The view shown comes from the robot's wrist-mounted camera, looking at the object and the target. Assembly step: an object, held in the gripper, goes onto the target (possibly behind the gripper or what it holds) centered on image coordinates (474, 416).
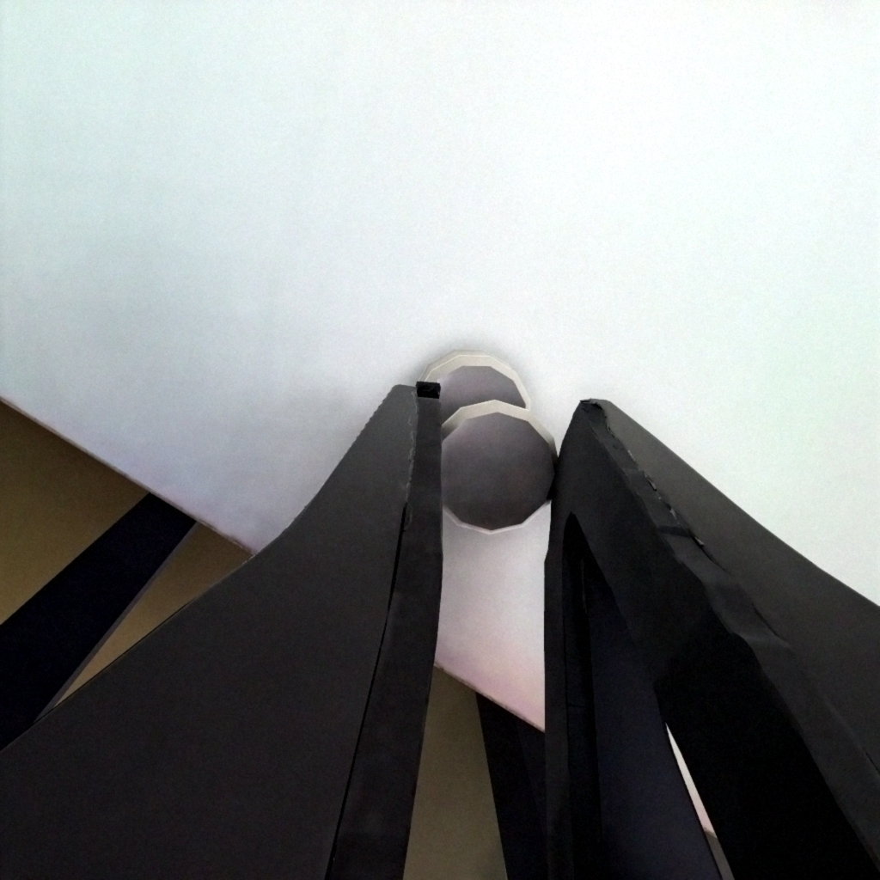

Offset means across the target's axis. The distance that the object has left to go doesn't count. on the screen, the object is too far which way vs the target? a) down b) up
a
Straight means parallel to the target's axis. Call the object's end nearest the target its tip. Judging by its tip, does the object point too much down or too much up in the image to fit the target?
down
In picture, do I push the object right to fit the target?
No
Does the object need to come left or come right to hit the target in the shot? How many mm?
Left, 1.2 mm
